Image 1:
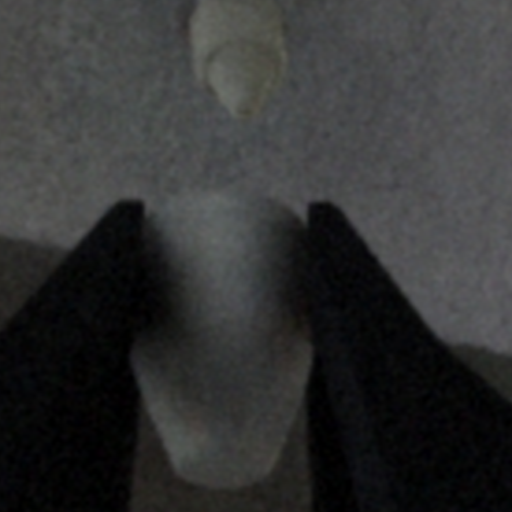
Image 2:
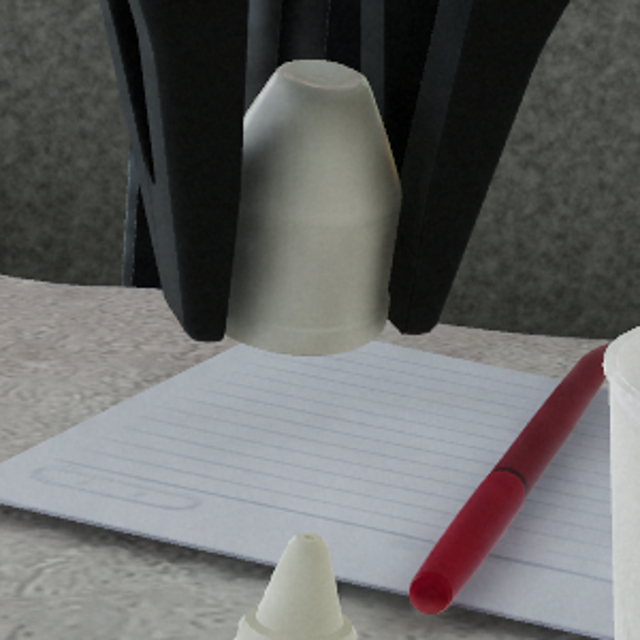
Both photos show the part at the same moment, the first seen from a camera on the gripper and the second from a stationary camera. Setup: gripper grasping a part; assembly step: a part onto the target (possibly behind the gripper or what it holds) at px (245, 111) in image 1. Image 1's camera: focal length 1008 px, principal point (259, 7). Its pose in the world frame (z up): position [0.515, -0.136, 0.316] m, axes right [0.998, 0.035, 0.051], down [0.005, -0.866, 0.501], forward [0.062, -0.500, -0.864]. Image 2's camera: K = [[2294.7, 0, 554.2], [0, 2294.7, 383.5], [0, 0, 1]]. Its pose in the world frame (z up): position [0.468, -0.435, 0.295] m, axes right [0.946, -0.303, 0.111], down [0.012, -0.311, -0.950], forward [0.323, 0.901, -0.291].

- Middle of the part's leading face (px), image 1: (221, 239)
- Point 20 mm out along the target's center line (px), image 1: (252, 212)
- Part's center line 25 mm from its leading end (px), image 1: (224, 465)
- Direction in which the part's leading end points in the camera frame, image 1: [-0.04, -0.68, 0.73]
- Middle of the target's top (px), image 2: (308, 537)
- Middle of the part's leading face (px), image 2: (291, 309)
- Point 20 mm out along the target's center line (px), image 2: (324, 355)
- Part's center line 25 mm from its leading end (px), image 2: (321, 82)
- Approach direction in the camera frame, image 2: [-0.11, 0.95, 0.29]
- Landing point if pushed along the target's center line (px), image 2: (273, 536)
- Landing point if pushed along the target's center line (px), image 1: (217, 110)
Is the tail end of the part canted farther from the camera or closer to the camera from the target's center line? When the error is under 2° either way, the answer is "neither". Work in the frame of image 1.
Farther
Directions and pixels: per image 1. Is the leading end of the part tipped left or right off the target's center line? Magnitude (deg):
Right, 1.0°
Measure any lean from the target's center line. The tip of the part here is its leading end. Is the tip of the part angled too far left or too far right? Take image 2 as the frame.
Too far left
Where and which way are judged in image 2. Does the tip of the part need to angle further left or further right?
Further right
